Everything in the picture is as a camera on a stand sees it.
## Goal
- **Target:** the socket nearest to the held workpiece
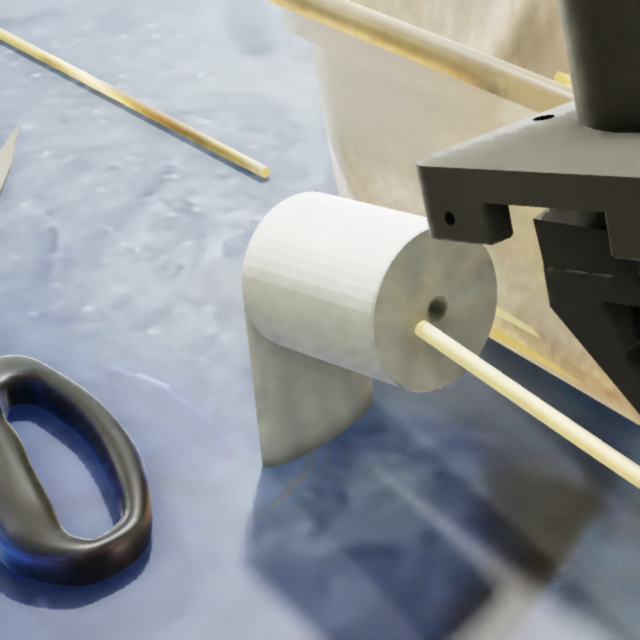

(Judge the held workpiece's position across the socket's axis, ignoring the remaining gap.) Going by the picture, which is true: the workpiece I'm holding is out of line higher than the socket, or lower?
lower
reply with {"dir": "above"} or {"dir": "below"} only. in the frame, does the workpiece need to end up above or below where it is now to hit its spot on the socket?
{"dir": "above"}
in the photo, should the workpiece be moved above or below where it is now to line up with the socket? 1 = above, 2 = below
1
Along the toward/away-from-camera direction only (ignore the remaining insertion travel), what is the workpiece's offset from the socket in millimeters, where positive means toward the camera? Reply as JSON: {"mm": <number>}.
{"mm": 4.8}
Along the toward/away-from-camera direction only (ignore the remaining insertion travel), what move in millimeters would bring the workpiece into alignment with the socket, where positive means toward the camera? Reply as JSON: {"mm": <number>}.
{"mm": -4.8}
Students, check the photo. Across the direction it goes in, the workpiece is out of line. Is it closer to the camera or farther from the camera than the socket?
Closer
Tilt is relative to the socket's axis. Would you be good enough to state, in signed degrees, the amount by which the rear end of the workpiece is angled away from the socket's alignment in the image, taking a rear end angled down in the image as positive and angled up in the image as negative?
+14°
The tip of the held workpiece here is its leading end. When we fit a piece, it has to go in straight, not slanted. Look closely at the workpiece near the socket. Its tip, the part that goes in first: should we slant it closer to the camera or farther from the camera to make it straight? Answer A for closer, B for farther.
B
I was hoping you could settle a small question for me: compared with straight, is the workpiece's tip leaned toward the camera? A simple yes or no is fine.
Yes
